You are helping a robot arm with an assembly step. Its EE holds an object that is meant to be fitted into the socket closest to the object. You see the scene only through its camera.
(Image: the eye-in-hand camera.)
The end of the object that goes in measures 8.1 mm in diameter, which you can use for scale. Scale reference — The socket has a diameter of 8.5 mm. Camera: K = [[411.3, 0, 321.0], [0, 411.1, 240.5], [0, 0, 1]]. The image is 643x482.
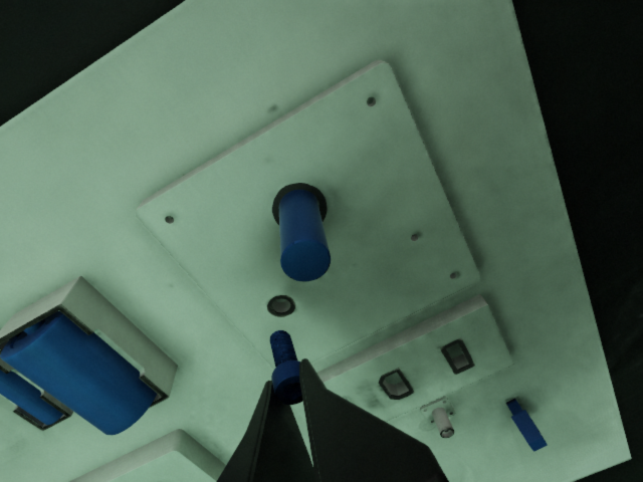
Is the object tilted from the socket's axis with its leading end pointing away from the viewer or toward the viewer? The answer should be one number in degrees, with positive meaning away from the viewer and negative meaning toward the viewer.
4

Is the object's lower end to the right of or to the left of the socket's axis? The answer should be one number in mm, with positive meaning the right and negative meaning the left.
-0.9

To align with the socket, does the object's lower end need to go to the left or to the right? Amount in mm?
Right, 0.9 mm

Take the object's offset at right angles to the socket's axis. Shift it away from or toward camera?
Away

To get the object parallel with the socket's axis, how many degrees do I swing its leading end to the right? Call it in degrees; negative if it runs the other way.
8
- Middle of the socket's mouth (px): [281, 306]
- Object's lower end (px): [280, 338]
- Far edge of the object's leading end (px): [280, 346]
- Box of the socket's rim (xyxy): [272, 298, 290, 313]
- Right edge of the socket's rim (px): [290, 305]
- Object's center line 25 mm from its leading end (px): [292, 384]
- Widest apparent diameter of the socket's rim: 19 px
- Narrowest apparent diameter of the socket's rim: 15 px
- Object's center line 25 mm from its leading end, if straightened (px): [281, 389]
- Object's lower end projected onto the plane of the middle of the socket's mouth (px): [279, 293]
